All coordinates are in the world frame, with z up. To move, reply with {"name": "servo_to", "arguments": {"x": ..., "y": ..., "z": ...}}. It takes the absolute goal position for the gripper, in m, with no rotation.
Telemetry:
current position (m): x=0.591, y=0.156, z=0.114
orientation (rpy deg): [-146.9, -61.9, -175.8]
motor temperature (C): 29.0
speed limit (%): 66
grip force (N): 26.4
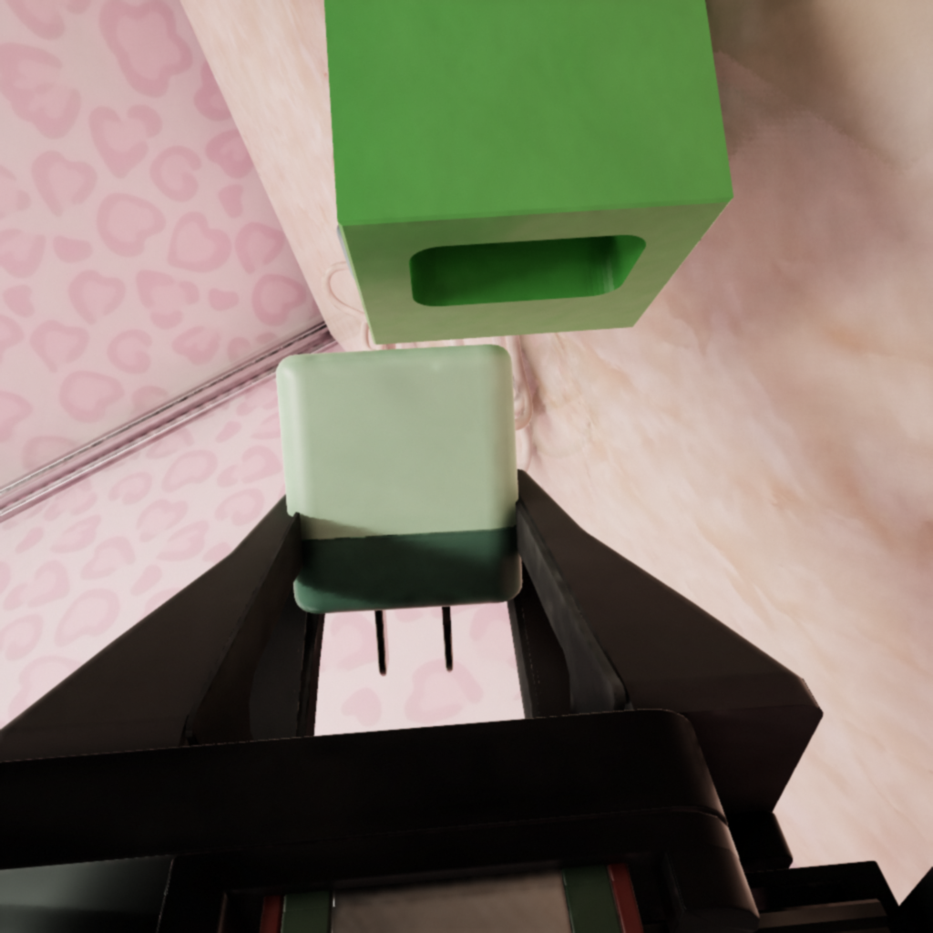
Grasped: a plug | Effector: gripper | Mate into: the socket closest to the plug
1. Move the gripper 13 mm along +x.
{"name": "servo_to", "arguments": {"x": 0.604, "y": 0.156, "z": 0.114}}
